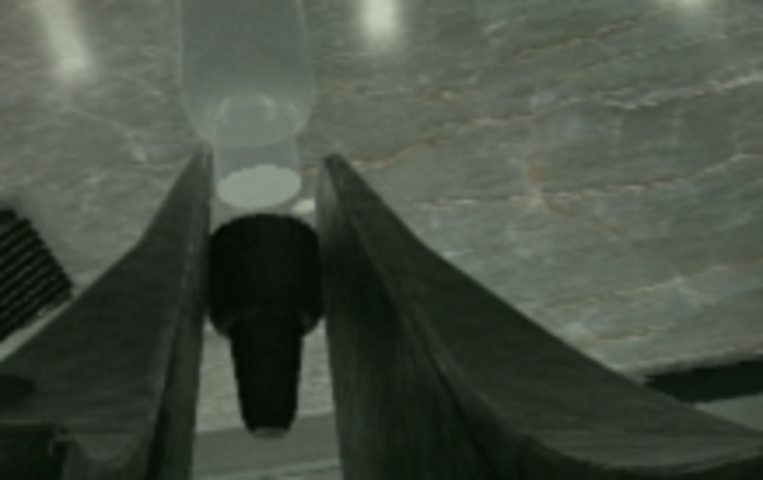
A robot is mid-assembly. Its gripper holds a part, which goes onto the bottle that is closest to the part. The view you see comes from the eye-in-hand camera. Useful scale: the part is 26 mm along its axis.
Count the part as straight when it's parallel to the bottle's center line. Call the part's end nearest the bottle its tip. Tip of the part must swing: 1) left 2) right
1

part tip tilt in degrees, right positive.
3.9

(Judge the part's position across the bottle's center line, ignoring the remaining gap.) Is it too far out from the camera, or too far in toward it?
Too far out from the camera, 5 mm.

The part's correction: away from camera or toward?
Toward the camera.

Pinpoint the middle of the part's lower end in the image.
(263, 239)

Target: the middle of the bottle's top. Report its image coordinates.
(259, 187)

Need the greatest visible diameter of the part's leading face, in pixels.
110 px

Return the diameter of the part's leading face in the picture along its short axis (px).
52 px

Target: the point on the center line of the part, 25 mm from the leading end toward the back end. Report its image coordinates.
(269, 429)

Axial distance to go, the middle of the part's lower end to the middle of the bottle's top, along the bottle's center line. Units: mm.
5 mm

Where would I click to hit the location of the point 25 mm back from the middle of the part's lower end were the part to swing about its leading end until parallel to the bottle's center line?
(283, 429)

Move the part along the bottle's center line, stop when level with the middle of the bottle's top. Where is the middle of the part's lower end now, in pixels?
(260, 204)

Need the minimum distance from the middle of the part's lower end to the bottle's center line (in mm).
5 mm
